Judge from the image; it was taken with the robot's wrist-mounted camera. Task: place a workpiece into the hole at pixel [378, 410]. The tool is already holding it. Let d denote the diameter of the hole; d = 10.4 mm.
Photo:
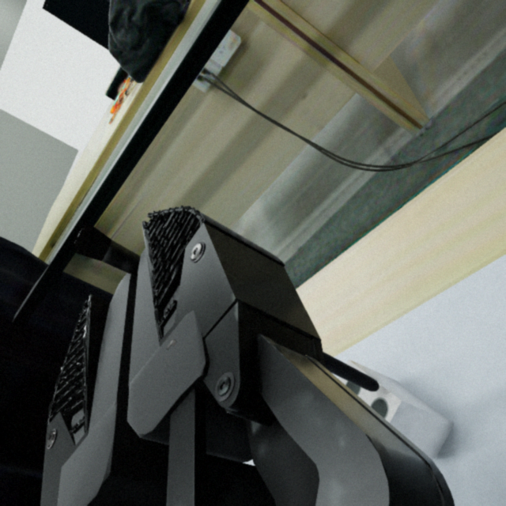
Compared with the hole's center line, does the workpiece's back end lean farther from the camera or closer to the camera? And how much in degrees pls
Closer, 2 degrees
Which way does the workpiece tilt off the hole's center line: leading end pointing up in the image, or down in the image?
Down
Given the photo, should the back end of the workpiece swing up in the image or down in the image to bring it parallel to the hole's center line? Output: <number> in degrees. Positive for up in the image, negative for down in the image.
-3
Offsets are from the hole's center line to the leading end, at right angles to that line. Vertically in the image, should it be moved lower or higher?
Lower
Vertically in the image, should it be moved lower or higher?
Lower
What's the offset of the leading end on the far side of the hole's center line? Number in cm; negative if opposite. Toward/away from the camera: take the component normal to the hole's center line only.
0.3
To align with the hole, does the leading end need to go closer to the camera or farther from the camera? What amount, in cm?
Closer, 0.3 cm
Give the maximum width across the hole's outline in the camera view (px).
23 px
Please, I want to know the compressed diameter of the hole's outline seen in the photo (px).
17 px
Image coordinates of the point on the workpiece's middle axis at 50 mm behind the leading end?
(298, 347)
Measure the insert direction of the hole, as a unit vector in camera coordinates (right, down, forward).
[0.81, 0.42, 0.42]
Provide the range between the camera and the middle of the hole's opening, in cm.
24.5 cm
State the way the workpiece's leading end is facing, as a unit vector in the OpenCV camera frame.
[0.77, 0.46, 0.44]
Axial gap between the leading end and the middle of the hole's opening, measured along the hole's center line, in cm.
0.3 cm
